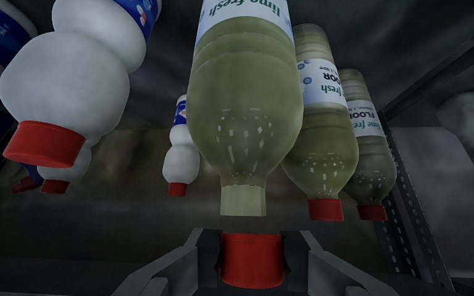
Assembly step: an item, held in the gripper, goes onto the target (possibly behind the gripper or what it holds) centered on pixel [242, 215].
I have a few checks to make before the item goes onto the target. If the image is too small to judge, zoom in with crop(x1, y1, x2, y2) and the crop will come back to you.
crop(200, 186, 310, 296)
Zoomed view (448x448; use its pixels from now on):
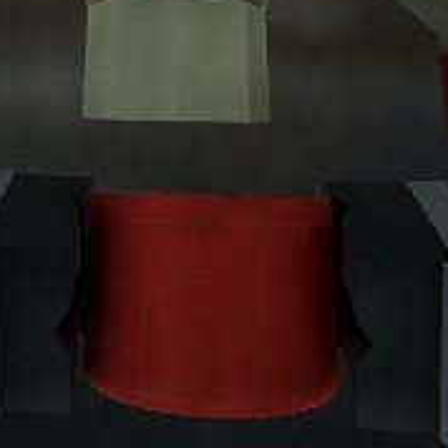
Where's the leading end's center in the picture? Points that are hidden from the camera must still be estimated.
[206, 194]
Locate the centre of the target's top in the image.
[174, 120]
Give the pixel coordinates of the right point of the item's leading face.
[329, 197]
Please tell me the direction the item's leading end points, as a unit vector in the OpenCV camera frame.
[0.02, -0.88, 0.47]
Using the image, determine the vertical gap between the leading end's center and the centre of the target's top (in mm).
8.6 mm
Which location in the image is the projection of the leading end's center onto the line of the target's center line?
[174, 191]
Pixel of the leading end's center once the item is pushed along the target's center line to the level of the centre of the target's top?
[206, 121]
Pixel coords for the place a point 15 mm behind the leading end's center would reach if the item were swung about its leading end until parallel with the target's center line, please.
[208, 336]
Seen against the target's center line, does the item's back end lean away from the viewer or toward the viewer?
Toward
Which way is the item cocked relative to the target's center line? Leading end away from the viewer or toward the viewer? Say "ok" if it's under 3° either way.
Away
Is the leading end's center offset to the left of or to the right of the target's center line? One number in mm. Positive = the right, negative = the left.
4.2
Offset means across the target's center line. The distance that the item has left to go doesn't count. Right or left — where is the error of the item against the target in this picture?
Right
